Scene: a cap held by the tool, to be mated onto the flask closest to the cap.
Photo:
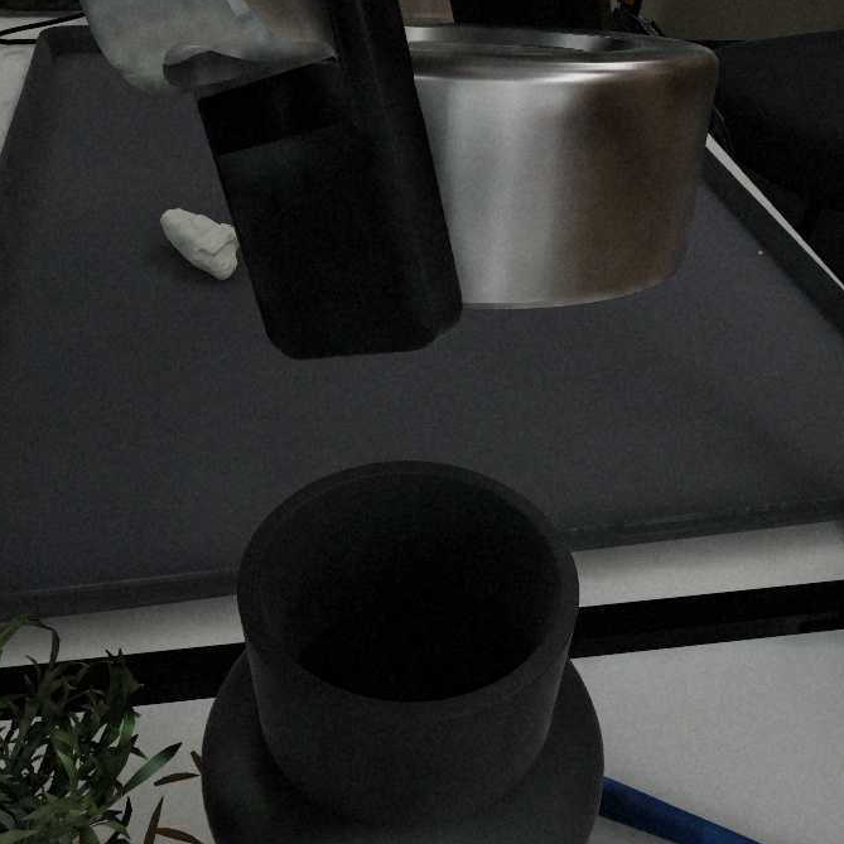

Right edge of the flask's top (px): (581, 582)
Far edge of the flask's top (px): (419, 458)
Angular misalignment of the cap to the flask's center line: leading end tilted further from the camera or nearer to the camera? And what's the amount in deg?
Nearer, 13 degrees
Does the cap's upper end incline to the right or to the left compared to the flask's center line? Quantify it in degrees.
Left, 2 degrees
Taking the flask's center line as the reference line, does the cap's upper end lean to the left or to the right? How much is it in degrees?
Left, 2 degrees
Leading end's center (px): (469, 240)
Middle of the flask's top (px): (410, 573)
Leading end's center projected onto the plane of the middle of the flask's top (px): (454, 449)
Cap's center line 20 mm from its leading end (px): (476, 69)
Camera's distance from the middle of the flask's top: 12.3 cm
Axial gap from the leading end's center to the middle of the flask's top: 36.6 mm
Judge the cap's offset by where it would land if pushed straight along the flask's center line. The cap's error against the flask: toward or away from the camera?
Away
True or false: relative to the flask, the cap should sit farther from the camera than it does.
False
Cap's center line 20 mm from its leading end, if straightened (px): (481, 79)
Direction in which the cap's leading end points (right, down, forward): [-0.03, 0.83, 0.55]
